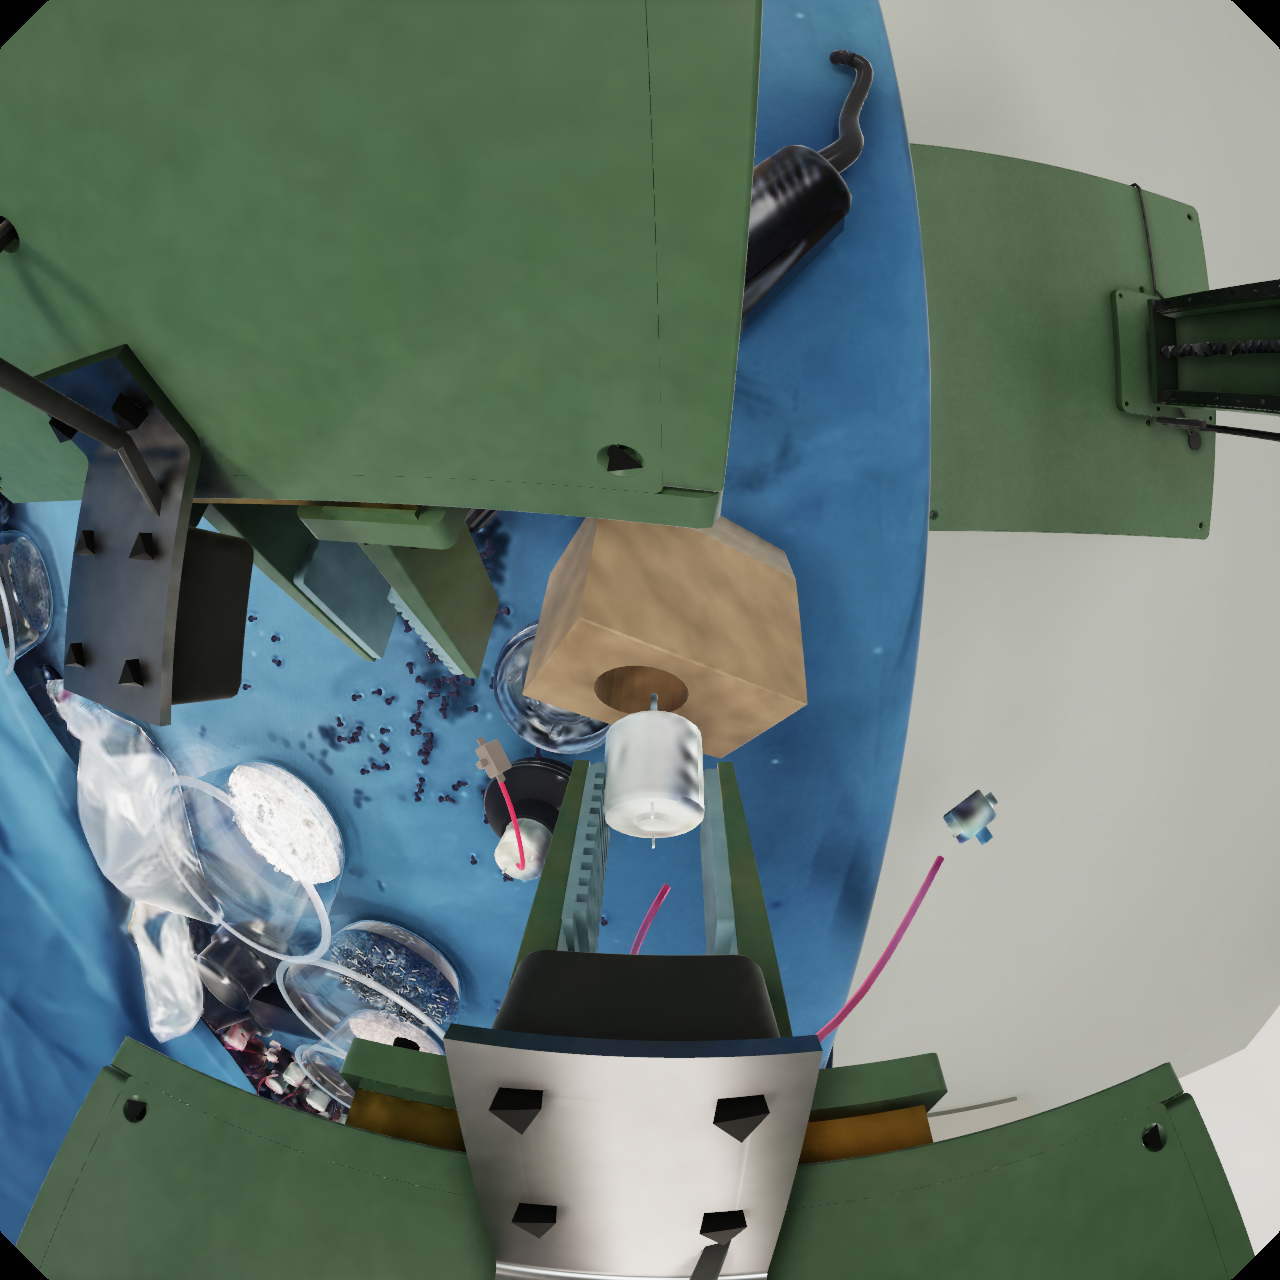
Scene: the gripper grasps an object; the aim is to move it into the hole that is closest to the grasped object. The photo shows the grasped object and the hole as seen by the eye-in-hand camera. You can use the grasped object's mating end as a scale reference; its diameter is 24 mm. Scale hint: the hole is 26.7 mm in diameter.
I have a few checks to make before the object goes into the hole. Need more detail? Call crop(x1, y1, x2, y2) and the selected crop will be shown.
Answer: crop(420, 570, 870, 1020)
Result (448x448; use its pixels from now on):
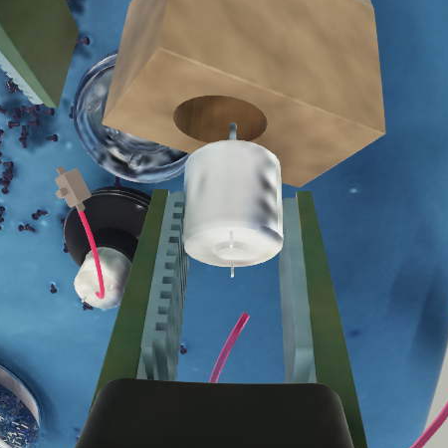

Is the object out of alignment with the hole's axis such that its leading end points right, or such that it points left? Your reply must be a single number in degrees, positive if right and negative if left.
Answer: -3.3

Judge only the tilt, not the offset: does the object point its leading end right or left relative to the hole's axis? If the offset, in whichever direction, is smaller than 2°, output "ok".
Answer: Left

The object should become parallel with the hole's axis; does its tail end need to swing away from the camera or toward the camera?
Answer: Away

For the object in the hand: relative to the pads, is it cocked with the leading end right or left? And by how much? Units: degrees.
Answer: Left, 0.6°

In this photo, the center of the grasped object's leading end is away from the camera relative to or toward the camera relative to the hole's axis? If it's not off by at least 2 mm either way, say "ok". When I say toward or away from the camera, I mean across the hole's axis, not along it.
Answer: Toward

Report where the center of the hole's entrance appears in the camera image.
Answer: [220, 121]

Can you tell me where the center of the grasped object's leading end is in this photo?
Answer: [233, 124]

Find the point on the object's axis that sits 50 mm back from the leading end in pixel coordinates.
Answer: [231, 304]

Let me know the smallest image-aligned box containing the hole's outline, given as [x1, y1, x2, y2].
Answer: [173, 95, 267, 145]

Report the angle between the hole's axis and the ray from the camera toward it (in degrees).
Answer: 58.8°

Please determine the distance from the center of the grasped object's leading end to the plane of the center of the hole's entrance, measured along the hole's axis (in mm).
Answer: 5.5 mm

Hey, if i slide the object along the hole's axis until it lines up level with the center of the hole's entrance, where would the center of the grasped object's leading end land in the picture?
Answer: [234, 107]

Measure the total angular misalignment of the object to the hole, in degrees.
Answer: 6.7°
